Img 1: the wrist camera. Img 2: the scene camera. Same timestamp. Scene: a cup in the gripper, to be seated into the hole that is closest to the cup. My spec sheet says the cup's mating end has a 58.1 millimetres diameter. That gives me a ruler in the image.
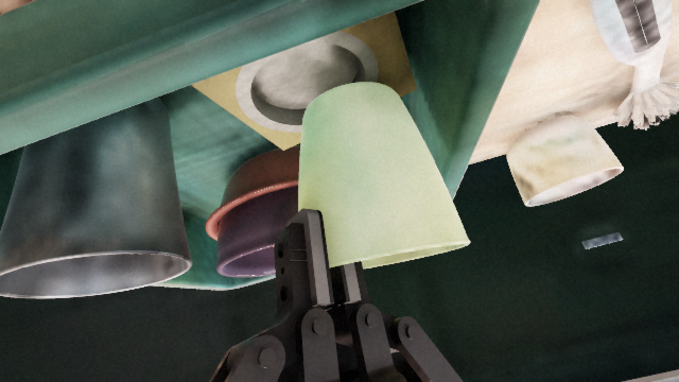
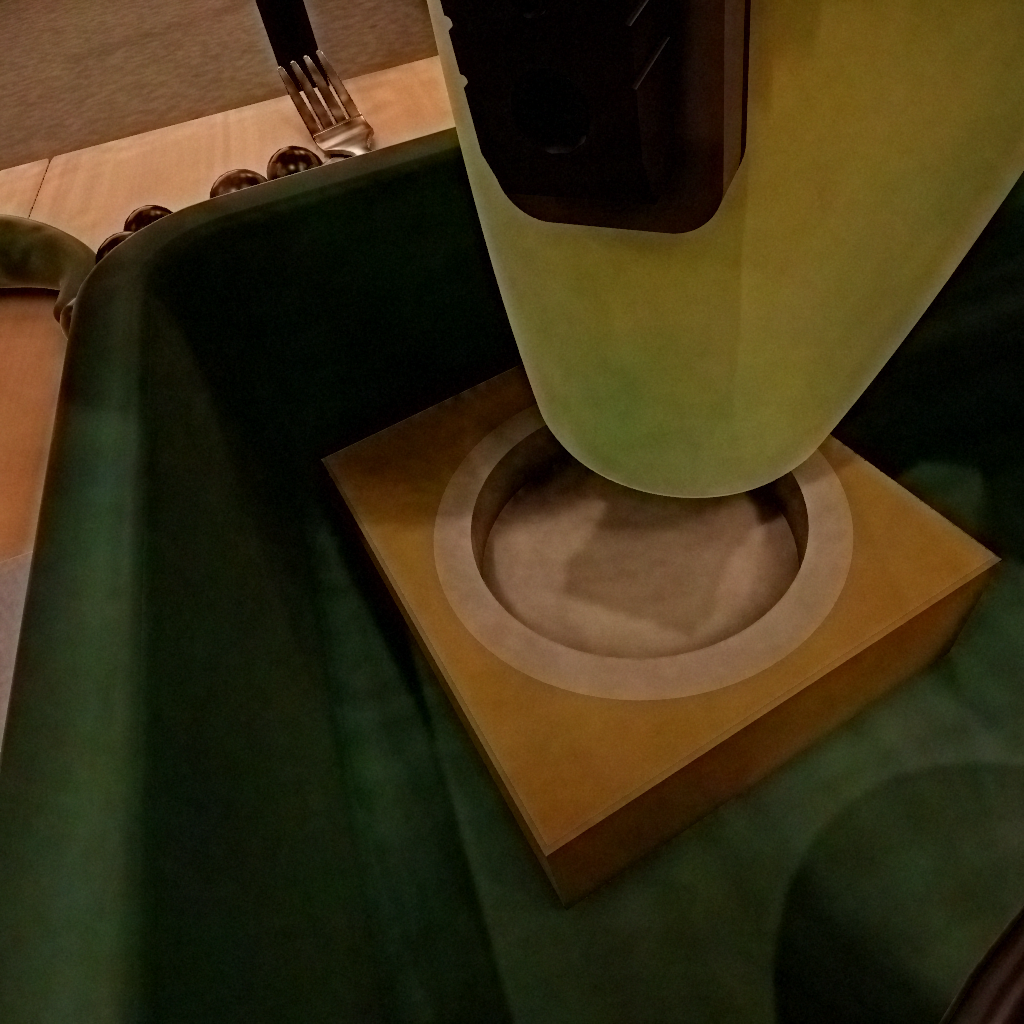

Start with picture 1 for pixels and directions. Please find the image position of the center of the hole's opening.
(309, 90)
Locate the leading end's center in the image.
(351, 110)
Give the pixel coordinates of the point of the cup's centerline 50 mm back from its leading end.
(369, 197)
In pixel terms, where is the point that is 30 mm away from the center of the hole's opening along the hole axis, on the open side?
(322, 139)
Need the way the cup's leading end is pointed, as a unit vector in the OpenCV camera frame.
[-0.18, -0.94, 0.29]
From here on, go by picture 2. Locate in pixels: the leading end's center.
(679, 393)
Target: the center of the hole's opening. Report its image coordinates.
(632, 512)
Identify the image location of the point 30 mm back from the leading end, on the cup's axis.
(703, 251)
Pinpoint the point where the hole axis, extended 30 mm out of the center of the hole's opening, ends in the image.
(627, 381)
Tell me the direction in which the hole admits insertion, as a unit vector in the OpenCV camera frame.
[0.15, 0.65, 0.75]
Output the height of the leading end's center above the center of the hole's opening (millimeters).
8 mm
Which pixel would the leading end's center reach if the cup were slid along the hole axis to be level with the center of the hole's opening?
(678, 423)
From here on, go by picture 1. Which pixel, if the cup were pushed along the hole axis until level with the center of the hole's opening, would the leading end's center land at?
(347, 99)
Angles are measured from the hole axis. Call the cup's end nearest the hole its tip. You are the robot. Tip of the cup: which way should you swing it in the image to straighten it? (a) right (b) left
b
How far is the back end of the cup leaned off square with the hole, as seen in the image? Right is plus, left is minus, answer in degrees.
-4.4°
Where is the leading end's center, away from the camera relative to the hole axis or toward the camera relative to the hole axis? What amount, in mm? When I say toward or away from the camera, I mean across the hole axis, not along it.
away, 16 mm
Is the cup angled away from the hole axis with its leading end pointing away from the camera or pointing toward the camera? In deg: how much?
toward, 4.6°
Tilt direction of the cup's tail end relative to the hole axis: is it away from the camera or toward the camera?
away
